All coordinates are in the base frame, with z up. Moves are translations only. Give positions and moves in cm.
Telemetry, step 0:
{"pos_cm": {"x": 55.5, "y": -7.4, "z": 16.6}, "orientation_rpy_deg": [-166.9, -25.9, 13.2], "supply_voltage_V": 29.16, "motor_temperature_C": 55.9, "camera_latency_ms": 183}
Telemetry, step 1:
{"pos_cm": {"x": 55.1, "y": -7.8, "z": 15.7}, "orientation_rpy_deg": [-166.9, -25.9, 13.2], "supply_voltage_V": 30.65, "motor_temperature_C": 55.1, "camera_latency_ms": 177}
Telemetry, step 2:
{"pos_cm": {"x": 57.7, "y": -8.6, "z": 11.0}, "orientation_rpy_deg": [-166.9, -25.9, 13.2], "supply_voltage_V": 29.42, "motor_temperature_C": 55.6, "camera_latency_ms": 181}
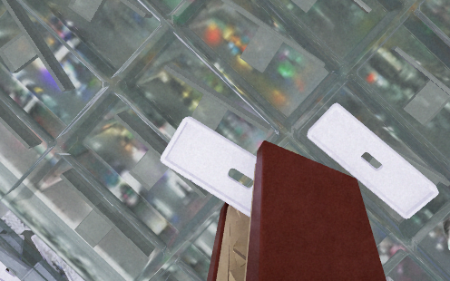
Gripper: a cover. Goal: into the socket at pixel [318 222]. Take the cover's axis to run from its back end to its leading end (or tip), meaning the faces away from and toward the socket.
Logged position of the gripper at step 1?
{"x": 55.1, "y": -7.8, "z": 15.7}

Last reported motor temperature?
55.6 C

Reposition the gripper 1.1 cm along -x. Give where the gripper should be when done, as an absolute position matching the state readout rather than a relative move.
{"x": 56.6, "y": -8.6, "z": 11.0}
